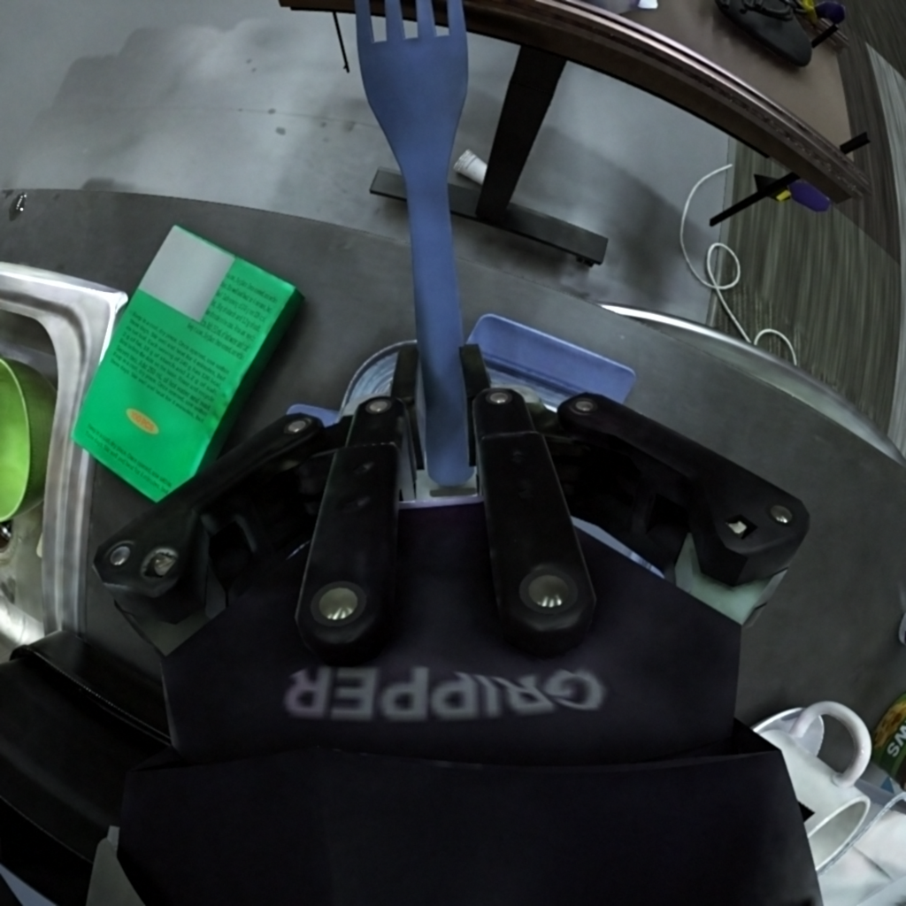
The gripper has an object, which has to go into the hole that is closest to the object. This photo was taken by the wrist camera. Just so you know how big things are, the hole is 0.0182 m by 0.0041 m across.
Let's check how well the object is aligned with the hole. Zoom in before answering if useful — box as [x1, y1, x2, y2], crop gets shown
[370, 360, 560, 550]
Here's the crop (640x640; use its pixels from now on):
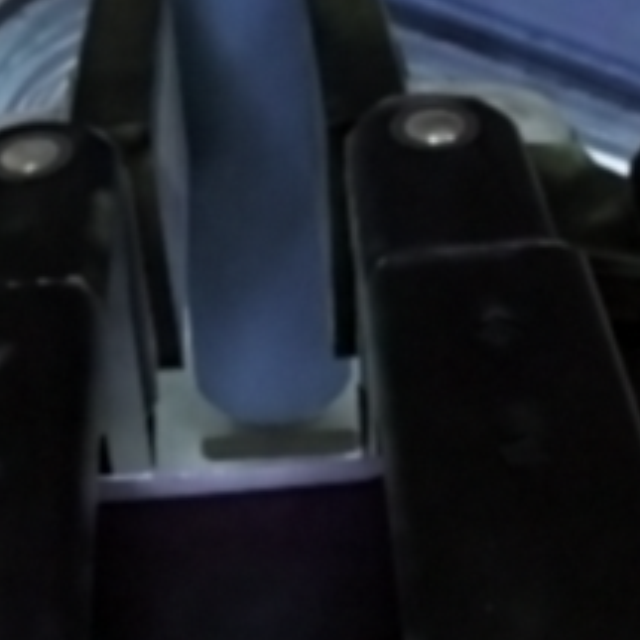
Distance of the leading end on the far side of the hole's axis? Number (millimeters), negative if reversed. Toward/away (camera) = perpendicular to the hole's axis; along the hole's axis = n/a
2
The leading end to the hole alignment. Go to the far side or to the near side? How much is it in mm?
2 mm to the near side
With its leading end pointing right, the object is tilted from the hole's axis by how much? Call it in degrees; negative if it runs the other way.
3.2
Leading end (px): (278,418)
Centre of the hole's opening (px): (280,444)
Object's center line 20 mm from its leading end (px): (264,276)
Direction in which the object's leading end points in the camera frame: [0.07, 0.78, 0.62]
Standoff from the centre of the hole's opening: 3 mm
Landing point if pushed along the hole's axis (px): (278,435)
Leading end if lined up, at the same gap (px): (279,428)
